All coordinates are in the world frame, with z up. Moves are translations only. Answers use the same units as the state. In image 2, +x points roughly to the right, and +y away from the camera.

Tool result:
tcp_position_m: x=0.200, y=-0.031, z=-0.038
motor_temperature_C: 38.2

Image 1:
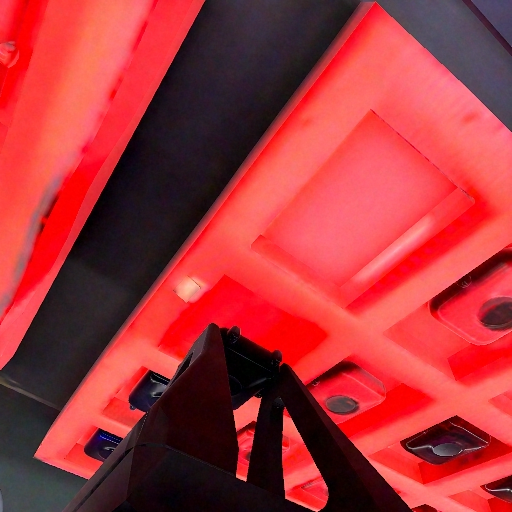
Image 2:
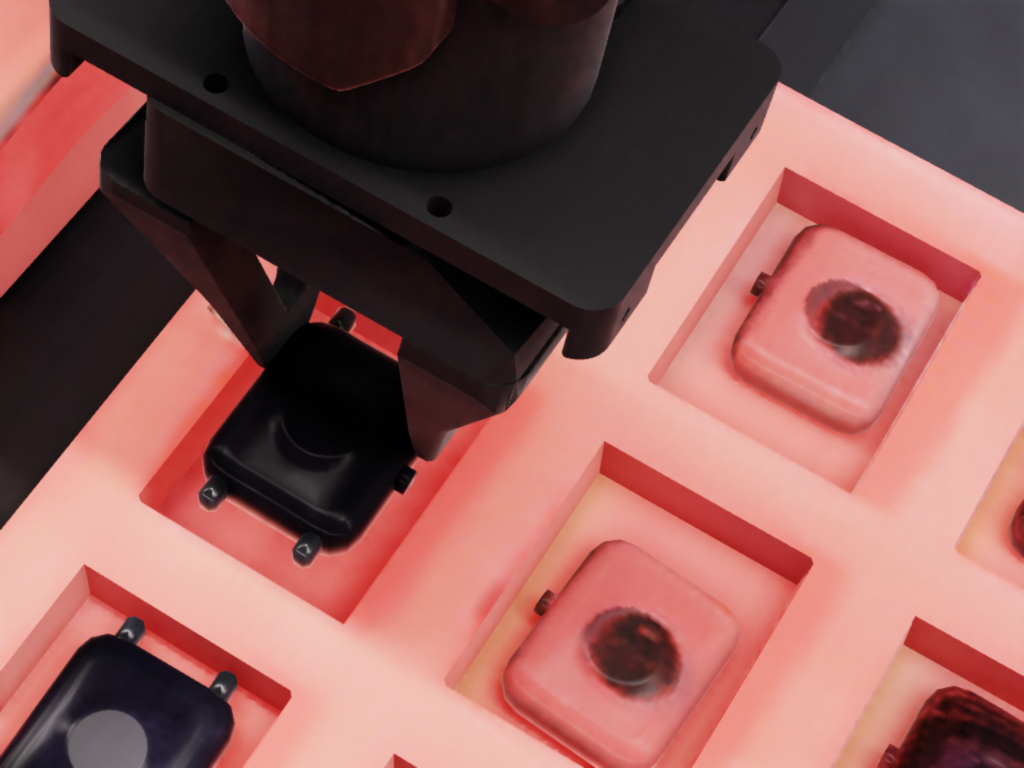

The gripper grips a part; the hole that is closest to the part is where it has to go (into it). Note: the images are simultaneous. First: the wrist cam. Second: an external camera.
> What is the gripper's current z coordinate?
-0.038 m
